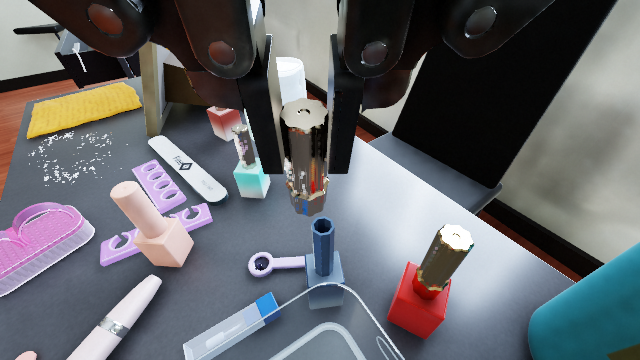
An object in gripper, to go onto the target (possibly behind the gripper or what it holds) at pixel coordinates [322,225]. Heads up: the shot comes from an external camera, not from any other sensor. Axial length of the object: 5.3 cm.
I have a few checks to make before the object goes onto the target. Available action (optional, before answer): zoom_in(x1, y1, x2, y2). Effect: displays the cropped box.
zoom_in(260, 70, 460, 270)
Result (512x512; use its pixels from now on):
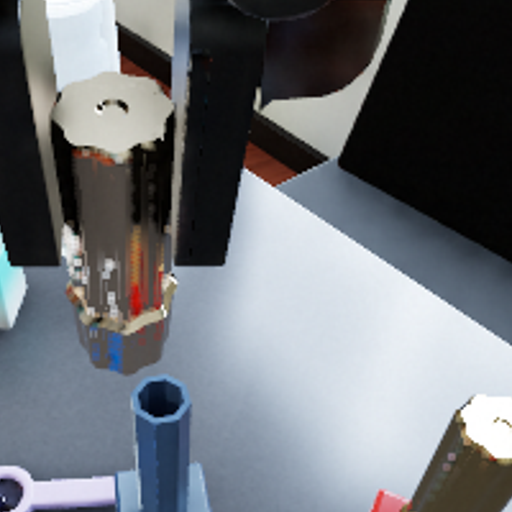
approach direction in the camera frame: [0.02, 0.72, 0.69]
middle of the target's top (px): [160, 398]
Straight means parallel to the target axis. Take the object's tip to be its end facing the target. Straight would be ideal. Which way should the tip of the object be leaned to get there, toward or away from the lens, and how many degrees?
Toward the lens, 11°
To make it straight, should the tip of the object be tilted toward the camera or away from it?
The tip should be tilted 11° toward the camera.
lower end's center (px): [124, 335]
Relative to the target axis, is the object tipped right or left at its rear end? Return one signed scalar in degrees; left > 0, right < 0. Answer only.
-1
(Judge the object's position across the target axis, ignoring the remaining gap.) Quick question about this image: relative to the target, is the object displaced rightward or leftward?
It's displaced leftward.
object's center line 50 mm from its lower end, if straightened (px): [105, 86]
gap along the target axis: 26.6 mm
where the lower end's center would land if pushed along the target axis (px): [130, 417]
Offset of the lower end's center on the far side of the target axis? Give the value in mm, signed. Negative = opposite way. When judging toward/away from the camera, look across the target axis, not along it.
-4.6
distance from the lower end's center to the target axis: 8.2 mm
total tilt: 11°
